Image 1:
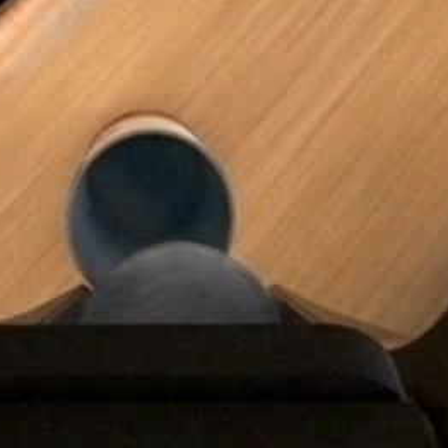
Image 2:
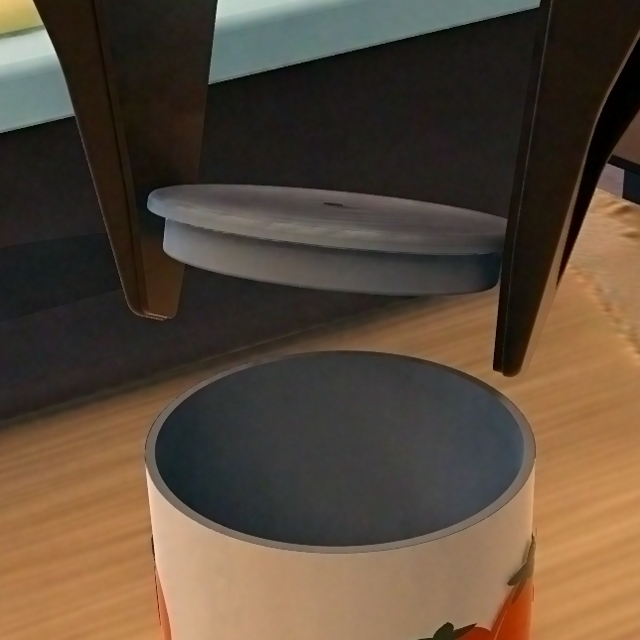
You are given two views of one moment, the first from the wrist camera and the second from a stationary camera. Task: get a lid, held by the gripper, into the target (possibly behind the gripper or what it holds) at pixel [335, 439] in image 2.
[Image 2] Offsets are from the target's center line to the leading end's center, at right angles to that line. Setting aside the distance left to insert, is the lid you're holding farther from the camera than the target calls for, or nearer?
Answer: Farther
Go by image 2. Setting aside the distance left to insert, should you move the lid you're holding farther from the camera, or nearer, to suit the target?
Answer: Nearer
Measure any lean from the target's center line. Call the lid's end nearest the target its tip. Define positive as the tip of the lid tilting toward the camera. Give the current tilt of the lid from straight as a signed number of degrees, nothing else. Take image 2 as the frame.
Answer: 16
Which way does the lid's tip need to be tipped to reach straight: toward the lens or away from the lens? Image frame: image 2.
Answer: Away from the lens, by 16°.
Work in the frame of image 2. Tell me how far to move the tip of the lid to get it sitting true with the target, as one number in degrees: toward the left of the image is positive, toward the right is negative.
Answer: -8°
